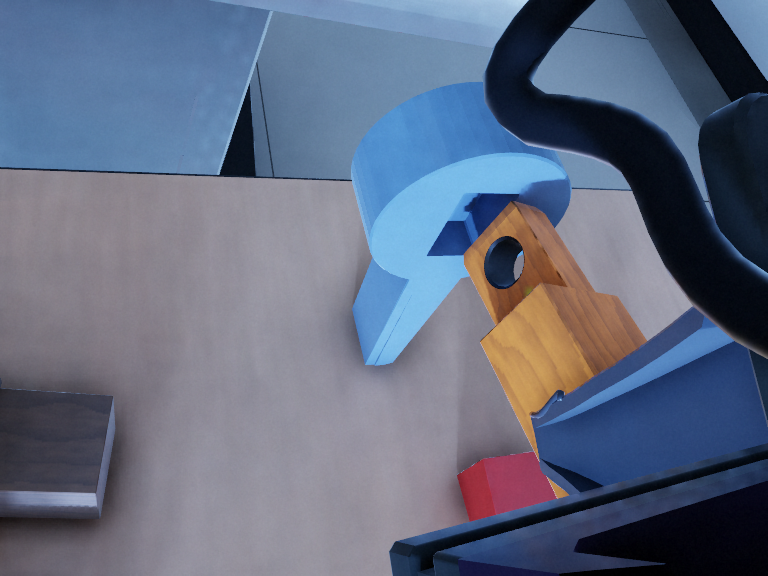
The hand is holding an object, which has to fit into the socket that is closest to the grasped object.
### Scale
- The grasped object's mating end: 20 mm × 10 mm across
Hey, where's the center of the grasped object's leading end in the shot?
[498, 230]
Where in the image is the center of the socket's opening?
[471, 226]
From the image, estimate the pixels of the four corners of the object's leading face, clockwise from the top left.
[511, 198], [537, 205], [487, 259], [460, 254]
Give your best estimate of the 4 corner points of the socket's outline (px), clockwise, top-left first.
[464, 192], [520, 193], [476, 255], [426, 256]
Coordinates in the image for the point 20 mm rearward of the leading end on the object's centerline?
[536, 296]
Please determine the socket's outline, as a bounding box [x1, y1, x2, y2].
[426, 192, 520, 256]
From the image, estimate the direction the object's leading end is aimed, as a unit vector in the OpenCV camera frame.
[-0.32, -0.77, 0.56]
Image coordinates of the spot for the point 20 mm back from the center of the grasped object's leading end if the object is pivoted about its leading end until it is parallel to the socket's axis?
[525, 303]
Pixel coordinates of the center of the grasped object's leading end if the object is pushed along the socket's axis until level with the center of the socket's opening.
[496, 224]
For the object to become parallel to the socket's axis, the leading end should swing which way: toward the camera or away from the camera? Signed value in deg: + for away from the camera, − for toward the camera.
-3.8
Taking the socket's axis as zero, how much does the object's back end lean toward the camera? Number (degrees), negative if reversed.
3.8
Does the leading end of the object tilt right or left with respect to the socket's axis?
Left
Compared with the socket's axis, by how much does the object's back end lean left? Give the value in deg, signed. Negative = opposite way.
-7.5
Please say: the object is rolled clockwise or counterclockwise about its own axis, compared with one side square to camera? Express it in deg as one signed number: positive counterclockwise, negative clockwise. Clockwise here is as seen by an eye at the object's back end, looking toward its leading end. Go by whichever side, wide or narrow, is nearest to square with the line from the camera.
30.2
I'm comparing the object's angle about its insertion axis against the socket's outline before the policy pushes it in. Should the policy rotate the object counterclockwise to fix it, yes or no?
Yes.
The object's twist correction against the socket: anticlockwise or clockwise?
The twist correction is anticlockwise.
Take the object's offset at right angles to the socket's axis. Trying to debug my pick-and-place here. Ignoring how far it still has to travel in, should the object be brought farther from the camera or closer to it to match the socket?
Closer
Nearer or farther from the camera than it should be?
farther
